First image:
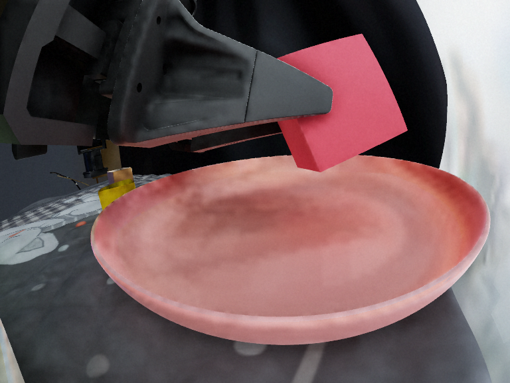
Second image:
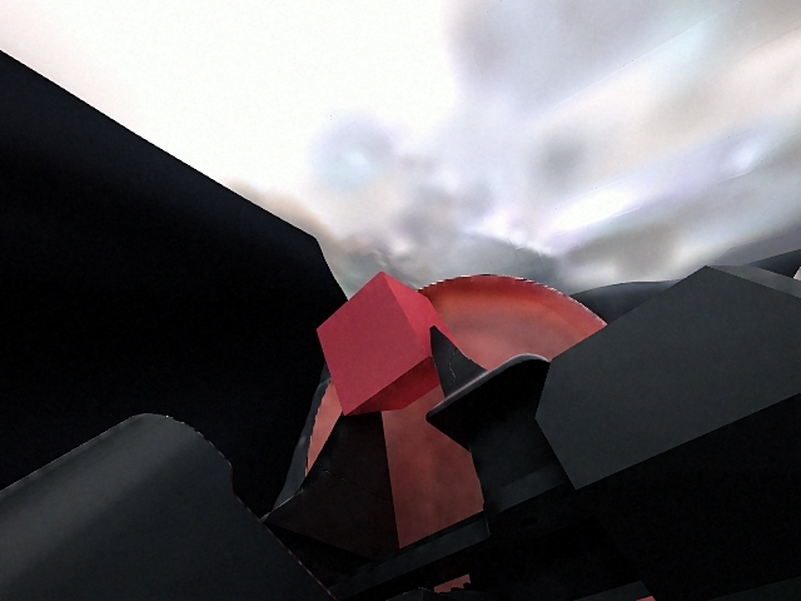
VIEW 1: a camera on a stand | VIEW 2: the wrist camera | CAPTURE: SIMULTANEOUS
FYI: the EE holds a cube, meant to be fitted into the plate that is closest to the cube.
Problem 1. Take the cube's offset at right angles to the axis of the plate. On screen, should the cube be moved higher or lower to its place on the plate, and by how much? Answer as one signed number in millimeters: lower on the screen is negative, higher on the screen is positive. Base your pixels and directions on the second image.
-22 mm

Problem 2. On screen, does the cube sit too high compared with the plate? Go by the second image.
Yes

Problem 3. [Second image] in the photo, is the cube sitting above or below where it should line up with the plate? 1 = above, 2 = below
1

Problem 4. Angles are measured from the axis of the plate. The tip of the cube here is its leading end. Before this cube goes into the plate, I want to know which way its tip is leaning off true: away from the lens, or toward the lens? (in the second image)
Away from the lens

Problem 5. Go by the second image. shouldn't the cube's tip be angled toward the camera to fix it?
yes

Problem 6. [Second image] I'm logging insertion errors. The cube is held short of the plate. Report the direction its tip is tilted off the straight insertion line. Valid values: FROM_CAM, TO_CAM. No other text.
FROM_CAM

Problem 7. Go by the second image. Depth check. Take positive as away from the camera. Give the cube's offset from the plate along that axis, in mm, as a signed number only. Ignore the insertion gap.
+24

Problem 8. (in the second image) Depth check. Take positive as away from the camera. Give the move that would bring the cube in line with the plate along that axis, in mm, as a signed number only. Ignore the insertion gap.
-24

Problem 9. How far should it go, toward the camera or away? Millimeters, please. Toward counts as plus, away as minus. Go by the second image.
+24 mm

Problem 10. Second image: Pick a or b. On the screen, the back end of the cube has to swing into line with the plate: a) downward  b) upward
b

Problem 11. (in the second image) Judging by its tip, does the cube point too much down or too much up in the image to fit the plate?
up
